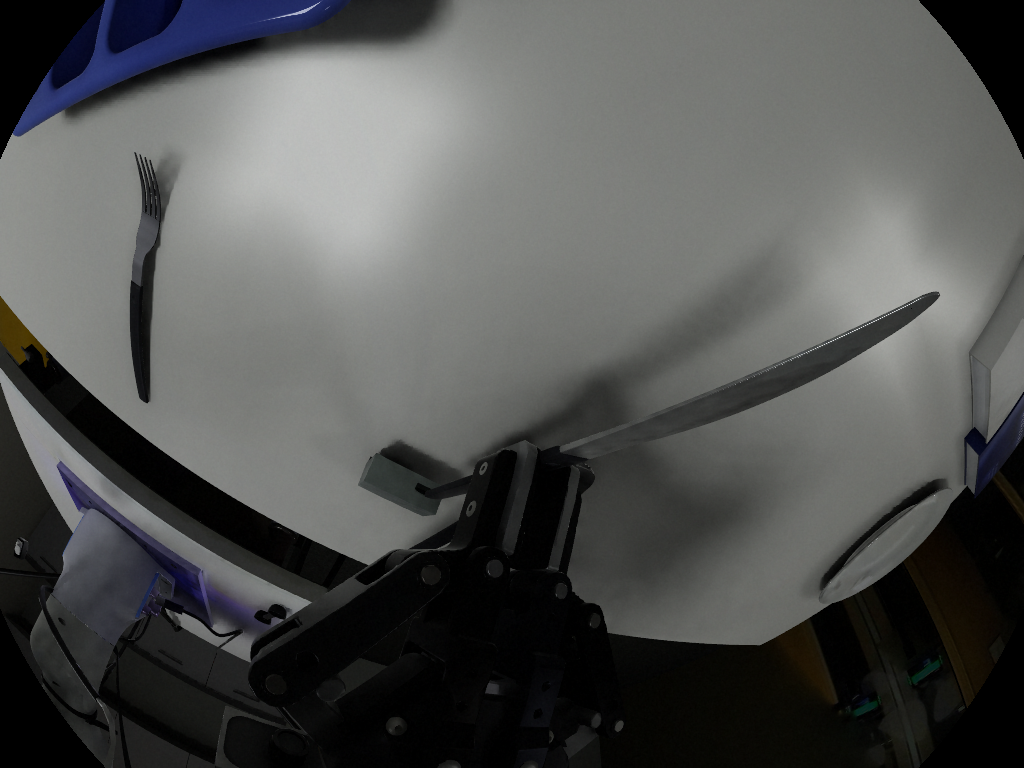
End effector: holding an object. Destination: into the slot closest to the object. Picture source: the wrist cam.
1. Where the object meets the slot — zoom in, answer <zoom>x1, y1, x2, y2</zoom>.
<zoom>370, 440, 470, 540</zoom>
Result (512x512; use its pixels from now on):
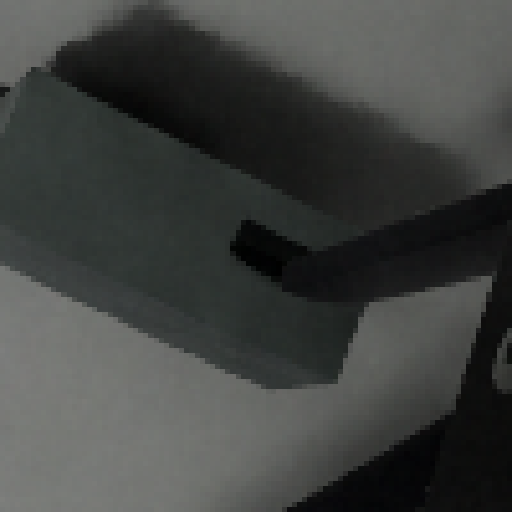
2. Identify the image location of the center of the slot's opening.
(282, 259)
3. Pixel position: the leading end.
(318, 286)
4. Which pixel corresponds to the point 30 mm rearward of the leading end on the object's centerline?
(442, 253)
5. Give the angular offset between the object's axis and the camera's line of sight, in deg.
24 degrees
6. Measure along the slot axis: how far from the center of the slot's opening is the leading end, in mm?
9 mm
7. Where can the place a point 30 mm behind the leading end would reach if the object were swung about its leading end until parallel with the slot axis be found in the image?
(419, 260)
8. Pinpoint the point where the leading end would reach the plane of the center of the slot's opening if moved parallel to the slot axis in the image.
(292, 293)
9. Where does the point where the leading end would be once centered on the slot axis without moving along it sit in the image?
(307, 251)
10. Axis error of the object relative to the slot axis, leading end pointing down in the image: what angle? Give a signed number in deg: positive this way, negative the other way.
0
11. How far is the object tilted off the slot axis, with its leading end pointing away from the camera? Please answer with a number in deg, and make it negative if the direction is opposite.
-5
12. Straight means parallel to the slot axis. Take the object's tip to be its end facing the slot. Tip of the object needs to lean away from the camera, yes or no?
Yes
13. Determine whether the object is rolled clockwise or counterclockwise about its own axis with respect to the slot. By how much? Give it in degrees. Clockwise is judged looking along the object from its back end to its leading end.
counterclockwise, 16 degrees
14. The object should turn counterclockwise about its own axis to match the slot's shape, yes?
no
